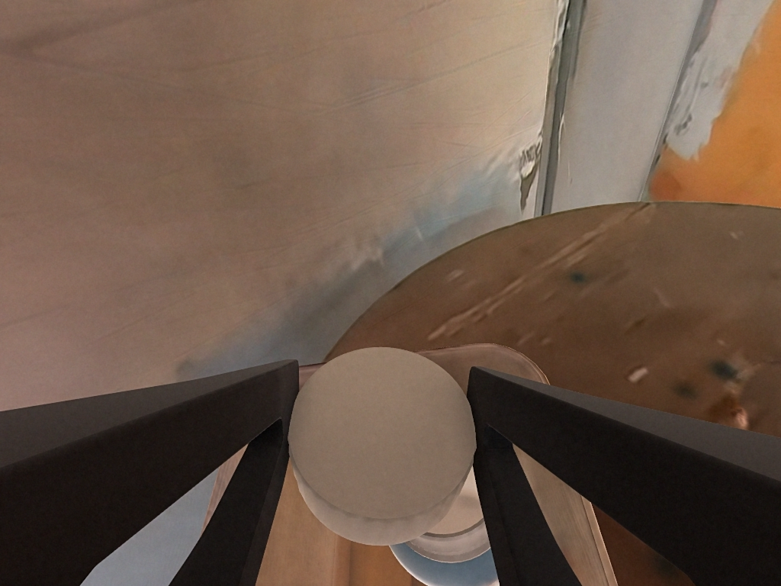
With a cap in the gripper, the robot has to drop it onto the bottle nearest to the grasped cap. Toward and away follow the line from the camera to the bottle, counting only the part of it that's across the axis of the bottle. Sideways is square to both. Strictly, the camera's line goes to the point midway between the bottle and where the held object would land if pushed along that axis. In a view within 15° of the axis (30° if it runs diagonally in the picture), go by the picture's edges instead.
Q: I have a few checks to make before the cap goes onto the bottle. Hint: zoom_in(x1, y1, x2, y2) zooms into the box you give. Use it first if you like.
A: zoom_in(160, 166, 580, 586)
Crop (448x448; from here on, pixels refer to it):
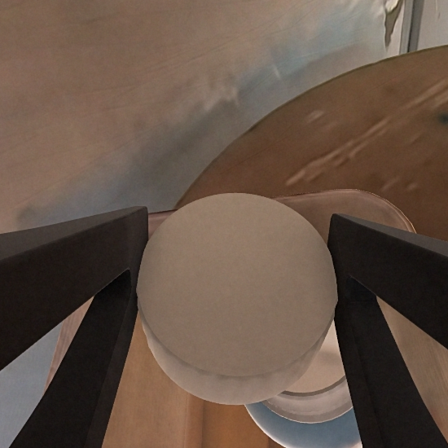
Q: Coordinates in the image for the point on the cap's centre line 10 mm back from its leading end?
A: (237, 276)
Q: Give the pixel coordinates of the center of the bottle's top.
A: (297, 314)
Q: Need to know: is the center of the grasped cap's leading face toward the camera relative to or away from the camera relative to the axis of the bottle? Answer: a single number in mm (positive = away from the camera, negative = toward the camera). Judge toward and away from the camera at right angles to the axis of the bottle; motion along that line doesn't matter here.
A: 5.7
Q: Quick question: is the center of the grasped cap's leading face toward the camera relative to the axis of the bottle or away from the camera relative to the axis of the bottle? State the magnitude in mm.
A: away, 5.7 mm
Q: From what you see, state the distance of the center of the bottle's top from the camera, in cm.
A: 10.4 cm
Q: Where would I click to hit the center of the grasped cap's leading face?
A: (235, 299)
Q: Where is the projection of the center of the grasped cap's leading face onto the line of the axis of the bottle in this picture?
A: (292, 298)
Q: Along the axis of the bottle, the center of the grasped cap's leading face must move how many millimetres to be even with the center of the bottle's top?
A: 11.2 mm
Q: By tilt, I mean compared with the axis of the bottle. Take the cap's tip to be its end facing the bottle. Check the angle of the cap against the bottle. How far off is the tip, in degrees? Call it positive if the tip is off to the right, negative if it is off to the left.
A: -17.0°
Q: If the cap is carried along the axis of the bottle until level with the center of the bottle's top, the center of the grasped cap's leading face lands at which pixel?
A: (245, 315)
